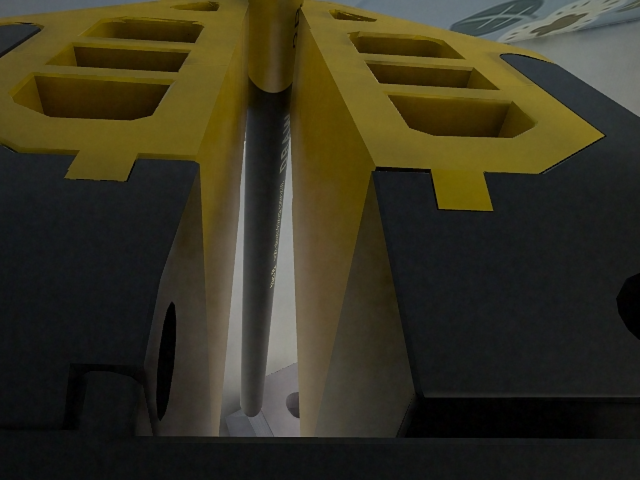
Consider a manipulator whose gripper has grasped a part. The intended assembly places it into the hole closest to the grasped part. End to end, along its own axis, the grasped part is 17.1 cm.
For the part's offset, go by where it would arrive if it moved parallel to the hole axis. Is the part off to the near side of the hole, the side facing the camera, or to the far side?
near
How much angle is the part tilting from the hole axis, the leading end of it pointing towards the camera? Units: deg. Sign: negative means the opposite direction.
+0.1
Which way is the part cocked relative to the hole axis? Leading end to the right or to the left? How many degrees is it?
0.4 degrees left
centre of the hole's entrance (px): (299, 404)
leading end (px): (251, 405)
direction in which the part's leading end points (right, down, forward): [-0.10, 0.53, 0.84]
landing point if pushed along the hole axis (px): (251, 413)
